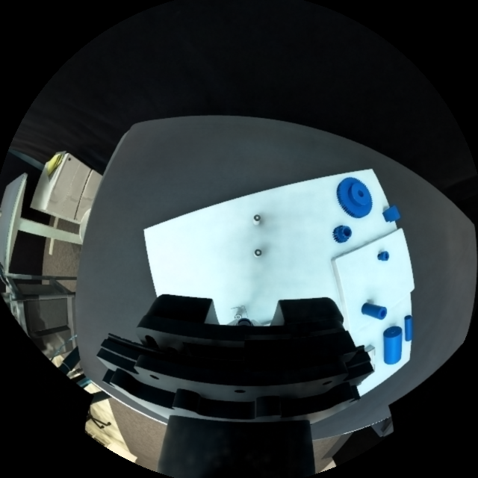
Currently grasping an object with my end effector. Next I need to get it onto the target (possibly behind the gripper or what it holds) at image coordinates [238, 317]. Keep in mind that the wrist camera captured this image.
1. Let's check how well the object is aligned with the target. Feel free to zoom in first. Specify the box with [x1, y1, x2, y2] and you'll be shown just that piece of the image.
[180, 260, 280, 360]
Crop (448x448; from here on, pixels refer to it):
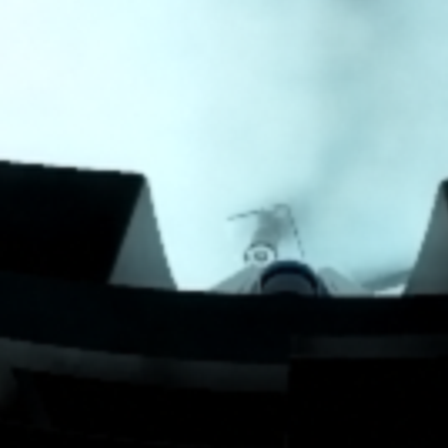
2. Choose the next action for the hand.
Swing the object's back end 8° nearer to the camera, pivoting on its leading end. Move the object 7 mm to the left. Then push it straight on.
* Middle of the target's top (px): [260, 258]
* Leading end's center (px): [288, 287]
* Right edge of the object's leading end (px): [320, 290]
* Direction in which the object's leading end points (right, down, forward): [0.06, 0.02, 1.00]
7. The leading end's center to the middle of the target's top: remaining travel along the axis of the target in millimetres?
Unclear from this far: roughly 17 to 38 mm. A closer look would settle it.
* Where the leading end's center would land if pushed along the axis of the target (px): [290, 260]
